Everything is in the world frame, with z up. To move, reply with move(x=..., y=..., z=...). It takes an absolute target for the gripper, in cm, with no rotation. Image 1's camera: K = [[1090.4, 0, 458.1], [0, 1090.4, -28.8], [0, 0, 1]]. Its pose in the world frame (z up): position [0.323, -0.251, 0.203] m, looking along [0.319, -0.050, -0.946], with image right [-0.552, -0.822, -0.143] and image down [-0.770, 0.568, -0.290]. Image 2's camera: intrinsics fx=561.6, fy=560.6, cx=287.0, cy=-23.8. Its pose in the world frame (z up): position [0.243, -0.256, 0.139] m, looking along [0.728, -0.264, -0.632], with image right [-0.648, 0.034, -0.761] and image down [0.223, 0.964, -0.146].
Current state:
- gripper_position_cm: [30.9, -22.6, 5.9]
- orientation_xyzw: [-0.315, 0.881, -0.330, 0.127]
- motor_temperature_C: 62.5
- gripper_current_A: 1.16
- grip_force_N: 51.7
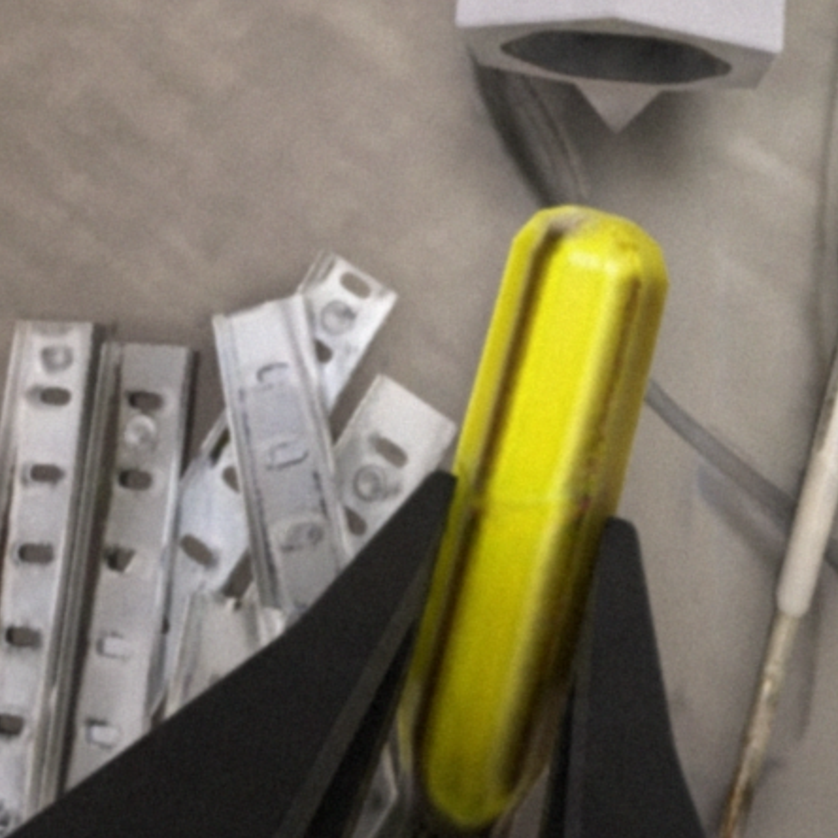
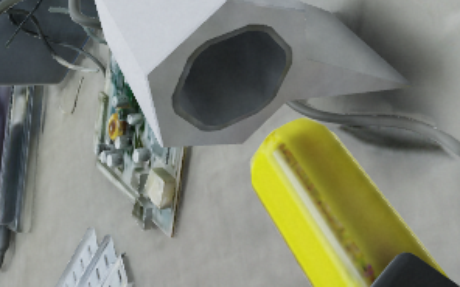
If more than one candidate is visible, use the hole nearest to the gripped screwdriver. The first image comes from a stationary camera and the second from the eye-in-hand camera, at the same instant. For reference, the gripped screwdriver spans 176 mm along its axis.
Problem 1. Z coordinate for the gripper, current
5.9 cm

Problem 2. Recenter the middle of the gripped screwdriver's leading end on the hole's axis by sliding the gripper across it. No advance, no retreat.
move(x=30.9, y=-22.6, z=5.8)

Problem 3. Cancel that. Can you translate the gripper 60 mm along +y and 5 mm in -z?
move(x=30.9, y=-16.6, z=5.4)
